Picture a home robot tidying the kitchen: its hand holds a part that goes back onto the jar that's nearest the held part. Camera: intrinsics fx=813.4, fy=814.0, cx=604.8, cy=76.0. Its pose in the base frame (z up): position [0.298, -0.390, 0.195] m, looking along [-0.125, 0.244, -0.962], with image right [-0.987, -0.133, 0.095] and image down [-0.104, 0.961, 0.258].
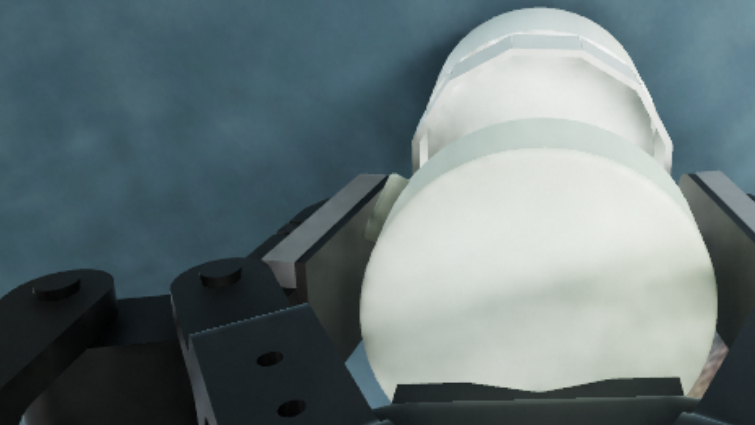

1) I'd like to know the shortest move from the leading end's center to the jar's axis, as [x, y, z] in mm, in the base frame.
[-0.1, -6.7, 0.0]
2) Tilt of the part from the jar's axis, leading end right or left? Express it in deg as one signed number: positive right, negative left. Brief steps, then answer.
Leading end at [541, 268]
10 mm back along its center line: [541, 298]
If it were straight, that would be at [543, 298]
The difference has a component of 1.4 px left
At about 6.4 px/mm, that's 1.4 / 6.4 = 0.2 mm
Its tail end leans asin(0.2 / 10) = 1° that way, so its leading end points right
Answer: 1
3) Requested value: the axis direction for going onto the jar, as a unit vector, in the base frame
[0.00, 0.00, -1.00]
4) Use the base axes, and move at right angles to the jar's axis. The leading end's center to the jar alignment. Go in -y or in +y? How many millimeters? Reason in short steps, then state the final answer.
Move right ≈ 1.1 mm, along [-0.99, -0.16, 0.00]
Move away from the camera ≈ -6.6 mm, along [-0.16, 0.99, 0.00]
y: 1.1 × -0.16 + -6.6 × 0.99 = -6.7 mm
Answer: 6.7 mm -y
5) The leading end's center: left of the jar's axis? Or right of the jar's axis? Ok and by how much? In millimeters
1.1 mm left
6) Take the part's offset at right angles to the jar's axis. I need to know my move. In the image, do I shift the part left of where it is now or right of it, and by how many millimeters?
Right of it, 1.1 mm
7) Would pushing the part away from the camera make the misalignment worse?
Yes
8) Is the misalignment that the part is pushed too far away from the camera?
Yes
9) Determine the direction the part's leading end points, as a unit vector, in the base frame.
[-0.02, 0.00, -1.00]
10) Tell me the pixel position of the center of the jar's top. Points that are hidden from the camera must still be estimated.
[543, 175]
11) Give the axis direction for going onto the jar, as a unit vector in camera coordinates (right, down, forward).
[-0.10, -0.26, 0.96]
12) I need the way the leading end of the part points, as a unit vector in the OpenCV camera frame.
[-0.07, -0.25, 0.96]
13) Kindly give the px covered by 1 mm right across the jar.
5.1
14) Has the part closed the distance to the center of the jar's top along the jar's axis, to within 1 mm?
No
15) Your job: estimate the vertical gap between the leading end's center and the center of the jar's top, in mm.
25.2
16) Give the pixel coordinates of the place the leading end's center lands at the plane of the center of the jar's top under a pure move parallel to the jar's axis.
[539, 206]
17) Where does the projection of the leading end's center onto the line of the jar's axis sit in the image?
[546, 231]
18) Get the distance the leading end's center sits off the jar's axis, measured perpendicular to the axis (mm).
6.7
